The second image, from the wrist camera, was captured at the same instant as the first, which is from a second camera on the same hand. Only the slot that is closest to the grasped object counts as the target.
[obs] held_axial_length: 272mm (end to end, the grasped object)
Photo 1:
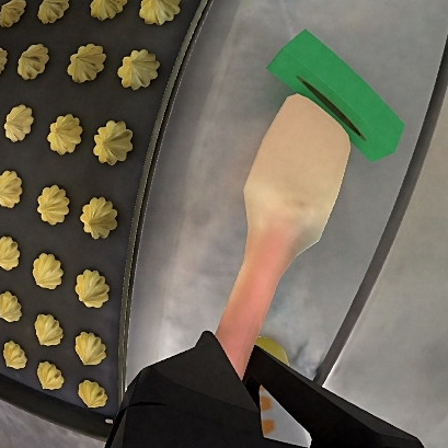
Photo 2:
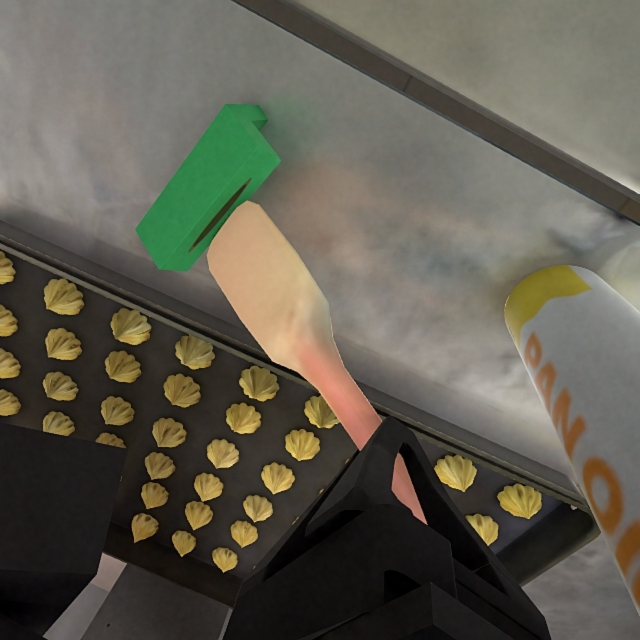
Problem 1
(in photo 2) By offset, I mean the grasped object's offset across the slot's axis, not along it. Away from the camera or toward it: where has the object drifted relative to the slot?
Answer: Away from it

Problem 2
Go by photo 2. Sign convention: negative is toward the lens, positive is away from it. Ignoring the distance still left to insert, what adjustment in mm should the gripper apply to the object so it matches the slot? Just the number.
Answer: -4

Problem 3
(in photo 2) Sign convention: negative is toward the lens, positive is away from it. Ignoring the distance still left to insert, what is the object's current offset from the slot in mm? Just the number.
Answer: 4

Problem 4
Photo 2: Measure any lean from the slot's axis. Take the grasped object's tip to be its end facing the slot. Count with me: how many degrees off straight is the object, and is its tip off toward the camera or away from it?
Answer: 10 degrees, away from the camera.
